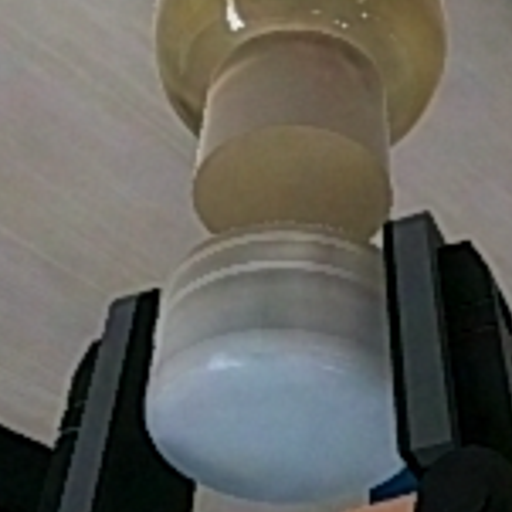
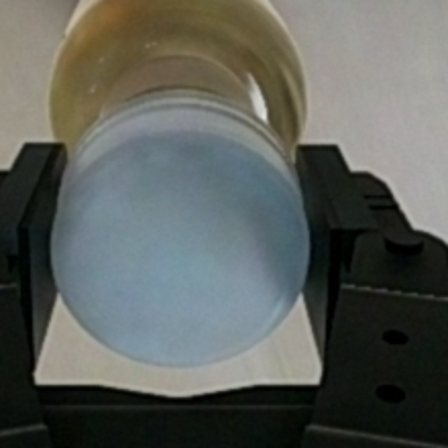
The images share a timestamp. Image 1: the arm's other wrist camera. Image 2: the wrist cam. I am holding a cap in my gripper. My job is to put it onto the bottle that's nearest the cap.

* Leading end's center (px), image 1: [291, 311]
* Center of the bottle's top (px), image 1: [292, 198]
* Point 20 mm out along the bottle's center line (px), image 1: [287, 295]
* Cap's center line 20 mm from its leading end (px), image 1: [284, 432]
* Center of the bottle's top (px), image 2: [178, 171]
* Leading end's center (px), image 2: [180, 203]
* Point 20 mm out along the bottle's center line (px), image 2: [178, 212]
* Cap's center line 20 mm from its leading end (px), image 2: [180, 259]
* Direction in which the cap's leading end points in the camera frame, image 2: [-0.04, -0.29, 0.96]
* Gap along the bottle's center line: 21.3 mm
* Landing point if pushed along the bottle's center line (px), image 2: [180, 159]
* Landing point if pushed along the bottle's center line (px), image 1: [296, 207]
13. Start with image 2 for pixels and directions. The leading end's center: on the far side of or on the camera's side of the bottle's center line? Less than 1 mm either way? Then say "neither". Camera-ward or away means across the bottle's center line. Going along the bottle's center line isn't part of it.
Camera's side
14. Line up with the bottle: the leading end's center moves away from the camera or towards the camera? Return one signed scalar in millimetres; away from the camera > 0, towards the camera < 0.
2.3
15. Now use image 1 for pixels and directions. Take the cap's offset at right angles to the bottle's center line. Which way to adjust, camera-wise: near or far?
Near.
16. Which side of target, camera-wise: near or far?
Far.
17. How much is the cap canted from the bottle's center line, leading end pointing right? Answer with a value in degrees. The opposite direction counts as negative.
0.8
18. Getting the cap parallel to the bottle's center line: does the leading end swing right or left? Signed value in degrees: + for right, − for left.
-0.8
